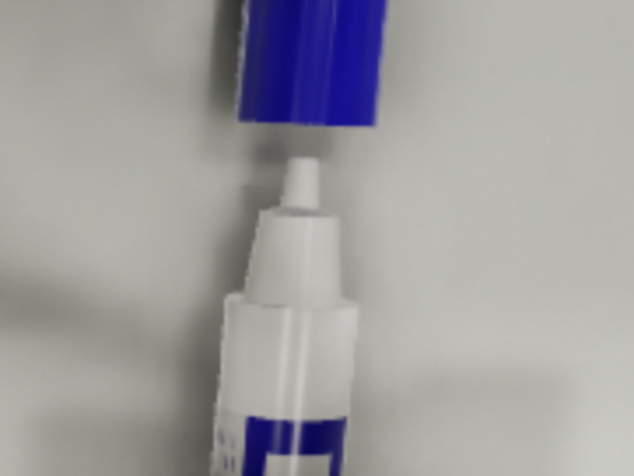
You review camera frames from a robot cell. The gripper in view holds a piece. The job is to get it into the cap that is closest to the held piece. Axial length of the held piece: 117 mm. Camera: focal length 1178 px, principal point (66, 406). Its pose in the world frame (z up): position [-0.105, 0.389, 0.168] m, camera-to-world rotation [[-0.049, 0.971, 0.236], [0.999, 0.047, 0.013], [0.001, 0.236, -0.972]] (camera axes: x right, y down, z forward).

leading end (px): (303, 158)
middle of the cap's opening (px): (304, 124)
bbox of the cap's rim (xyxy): [246, 121, 363, 127]
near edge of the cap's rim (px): (304, 124)
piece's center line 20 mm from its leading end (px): (290, 311)
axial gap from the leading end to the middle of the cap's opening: 4.4 mm
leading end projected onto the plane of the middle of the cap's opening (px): (307, 124)
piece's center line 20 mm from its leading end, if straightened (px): (289, 311)

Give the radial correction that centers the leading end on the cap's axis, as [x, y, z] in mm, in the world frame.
[0.0, 0.2, -2.5]

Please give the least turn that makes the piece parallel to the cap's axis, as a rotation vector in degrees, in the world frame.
[0, 1, 0]
